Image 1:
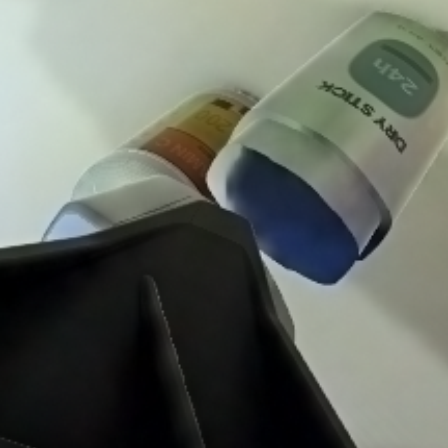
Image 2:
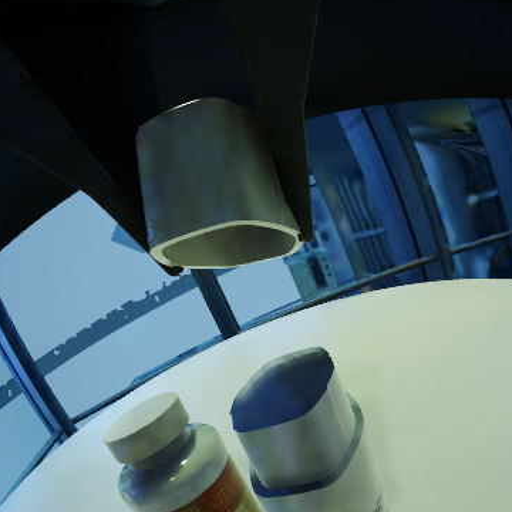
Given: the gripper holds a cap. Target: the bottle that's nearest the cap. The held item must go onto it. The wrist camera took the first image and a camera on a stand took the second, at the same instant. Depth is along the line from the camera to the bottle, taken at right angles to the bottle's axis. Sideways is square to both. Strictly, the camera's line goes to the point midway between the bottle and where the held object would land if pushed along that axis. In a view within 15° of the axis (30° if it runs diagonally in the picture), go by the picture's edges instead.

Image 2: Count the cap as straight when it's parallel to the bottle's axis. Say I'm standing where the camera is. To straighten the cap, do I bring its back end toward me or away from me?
Toward

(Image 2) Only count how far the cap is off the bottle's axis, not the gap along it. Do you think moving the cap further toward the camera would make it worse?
No

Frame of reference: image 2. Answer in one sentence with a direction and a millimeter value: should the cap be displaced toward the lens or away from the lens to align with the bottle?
It should be displaced 3 mm toward the lens.

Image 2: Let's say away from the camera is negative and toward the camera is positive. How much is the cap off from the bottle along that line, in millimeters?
-3 mm

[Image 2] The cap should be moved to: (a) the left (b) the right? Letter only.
a

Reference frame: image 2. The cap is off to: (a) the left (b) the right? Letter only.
b

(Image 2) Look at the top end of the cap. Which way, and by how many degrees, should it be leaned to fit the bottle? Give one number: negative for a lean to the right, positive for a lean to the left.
+12°

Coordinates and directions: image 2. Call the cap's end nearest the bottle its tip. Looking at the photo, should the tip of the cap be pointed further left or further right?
It should be pointed further right.
